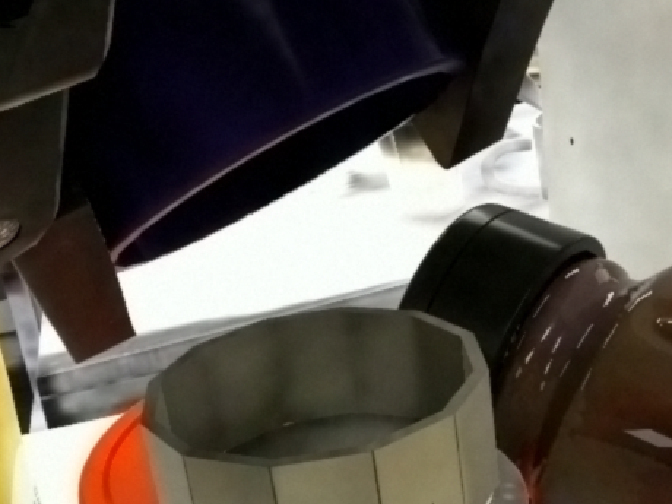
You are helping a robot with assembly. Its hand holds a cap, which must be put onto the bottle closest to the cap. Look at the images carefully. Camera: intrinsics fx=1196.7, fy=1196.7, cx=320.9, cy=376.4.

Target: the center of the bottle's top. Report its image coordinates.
(312, 375)
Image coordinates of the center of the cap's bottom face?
(284, 176)
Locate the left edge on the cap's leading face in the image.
(97, 278)
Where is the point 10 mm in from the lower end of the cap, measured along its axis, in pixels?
(234, 84)
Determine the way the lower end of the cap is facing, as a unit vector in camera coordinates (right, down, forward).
[0.48, 0.88, 0.04]
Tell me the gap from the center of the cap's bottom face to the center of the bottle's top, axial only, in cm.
2.0
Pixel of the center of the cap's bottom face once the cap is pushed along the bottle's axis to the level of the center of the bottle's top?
(314, 360)
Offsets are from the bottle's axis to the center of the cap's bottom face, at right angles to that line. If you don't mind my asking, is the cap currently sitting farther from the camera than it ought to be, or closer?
farther
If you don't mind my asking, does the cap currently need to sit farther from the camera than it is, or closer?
closer
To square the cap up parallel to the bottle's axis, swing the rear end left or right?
Right
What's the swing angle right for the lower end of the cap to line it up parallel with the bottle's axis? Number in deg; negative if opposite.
-19.1
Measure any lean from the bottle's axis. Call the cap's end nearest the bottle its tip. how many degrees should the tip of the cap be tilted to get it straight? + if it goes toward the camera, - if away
-23.0°
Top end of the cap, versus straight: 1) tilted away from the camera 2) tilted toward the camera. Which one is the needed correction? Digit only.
2
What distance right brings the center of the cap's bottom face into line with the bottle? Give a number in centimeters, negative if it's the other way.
-0.1
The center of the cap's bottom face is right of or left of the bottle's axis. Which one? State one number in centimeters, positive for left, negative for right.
-0.1
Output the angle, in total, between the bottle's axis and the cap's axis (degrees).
29.6
